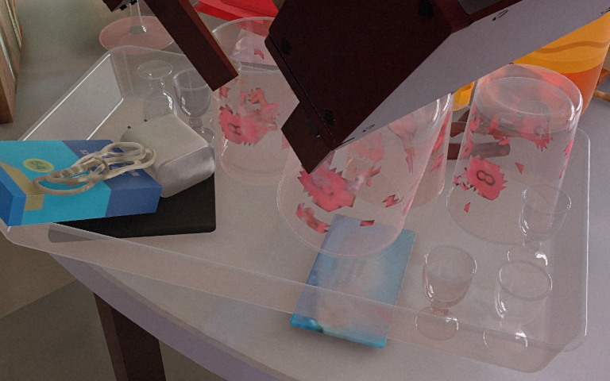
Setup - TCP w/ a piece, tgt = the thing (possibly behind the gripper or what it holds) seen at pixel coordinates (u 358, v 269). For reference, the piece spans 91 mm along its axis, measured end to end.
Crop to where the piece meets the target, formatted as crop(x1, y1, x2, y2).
crop(120, 1, 500, 381)
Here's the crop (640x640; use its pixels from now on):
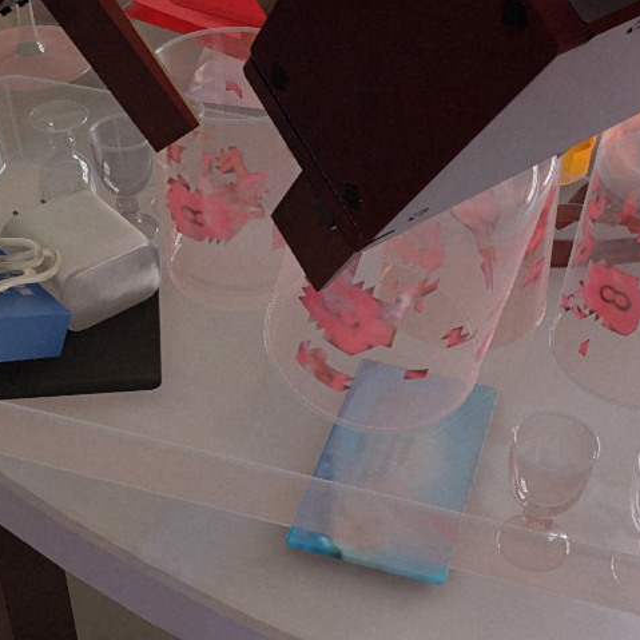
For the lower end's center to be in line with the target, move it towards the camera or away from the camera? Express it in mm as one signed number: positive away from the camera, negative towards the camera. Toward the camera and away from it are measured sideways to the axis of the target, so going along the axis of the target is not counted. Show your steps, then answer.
Lower end at (372, 340), target at (401, 452)
Gap along the axis ≈ 61.0 mm
Pushed straight on, it lands at (363, 473)
Its miss has a component of 24.7 px towards the camera
Scale that way ≈ 2.17 px/mm
Offset = 24.7 / 2.17 = 11.4 mm
Answer: 11.4
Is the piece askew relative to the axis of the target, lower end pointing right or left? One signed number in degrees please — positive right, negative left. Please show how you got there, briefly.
Lower end at (372, 340)
50 mm back along its center line: (409, 235)
If it were straight, that would be at (381, 208)
The difference has a component of 30.7 px right
At about 3.61 px/mm, that's 30.7 / 3.61 = 8.5 mm
Its back end leans asin(8.5 / 50) = 10° that way, so its lower end points left
Answer: -10
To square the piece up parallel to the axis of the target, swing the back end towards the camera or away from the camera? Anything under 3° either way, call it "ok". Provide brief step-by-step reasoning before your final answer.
If it were straight, the piece would be seen about 48° from end-on
It's seen about 38° from end-on
Its back end leans 48 - 38 = 10° towards the camera, so its lower end points away from the camera
Answer: Away
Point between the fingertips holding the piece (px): (404, 199)
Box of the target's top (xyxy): [289, 355, 500, 567]
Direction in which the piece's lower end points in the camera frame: [-0.17, 0.59, 0.79]
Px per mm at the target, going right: 2.9
